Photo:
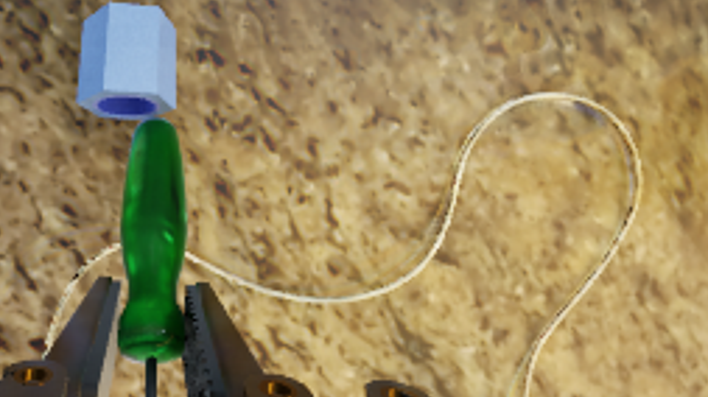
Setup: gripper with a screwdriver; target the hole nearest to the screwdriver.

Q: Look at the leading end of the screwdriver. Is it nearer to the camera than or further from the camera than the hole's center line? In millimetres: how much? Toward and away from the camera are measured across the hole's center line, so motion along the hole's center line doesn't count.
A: Hard to tell from this view: somewhere between 4.0 mm further and 19.0 mm further. A closer look or another angle would help.
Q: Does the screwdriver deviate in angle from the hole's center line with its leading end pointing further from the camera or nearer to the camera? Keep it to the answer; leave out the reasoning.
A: Further
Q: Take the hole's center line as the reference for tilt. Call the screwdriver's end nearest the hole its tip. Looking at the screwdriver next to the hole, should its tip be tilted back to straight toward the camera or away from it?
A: Its tip should be tilted back toward the camera.
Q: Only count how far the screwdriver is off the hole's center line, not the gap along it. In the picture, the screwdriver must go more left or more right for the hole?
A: More left
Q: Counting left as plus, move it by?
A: 12.3 mm
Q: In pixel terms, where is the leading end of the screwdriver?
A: (155, 128)
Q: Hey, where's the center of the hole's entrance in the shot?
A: (126, 106)
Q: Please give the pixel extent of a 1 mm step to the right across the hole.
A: 2.4
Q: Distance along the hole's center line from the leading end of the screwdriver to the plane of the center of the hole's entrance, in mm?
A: 7.1 mm
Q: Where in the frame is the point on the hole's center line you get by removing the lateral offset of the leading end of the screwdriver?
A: (125, 123)
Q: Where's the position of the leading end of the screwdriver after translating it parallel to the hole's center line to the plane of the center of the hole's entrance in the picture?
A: (155, 111)
